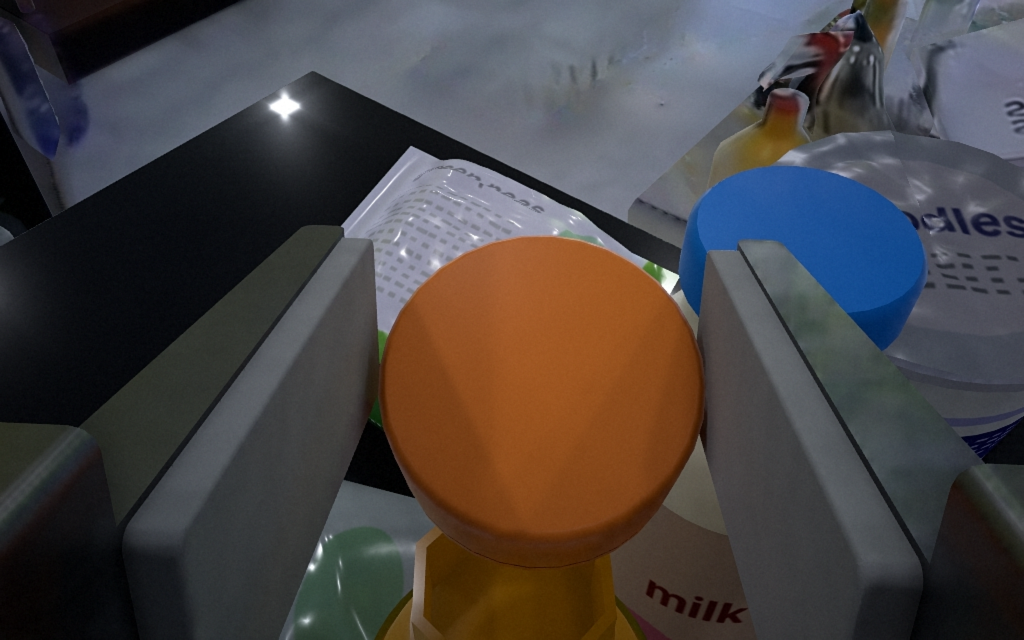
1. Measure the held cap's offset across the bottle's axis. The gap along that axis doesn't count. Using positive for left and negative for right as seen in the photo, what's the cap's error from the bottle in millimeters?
-2.4 mm
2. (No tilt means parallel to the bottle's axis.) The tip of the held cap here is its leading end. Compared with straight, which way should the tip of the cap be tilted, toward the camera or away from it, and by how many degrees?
Toward the camera, 19.0°
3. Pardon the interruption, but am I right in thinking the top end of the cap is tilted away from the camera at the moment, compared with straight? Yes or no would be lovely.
No
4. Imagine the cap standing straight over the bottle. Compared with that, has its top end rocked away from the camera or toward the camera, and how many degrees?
Toward the camera, 19.0 degrees.
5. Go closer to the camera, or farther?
Closer.
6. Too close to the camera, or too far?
Too far.
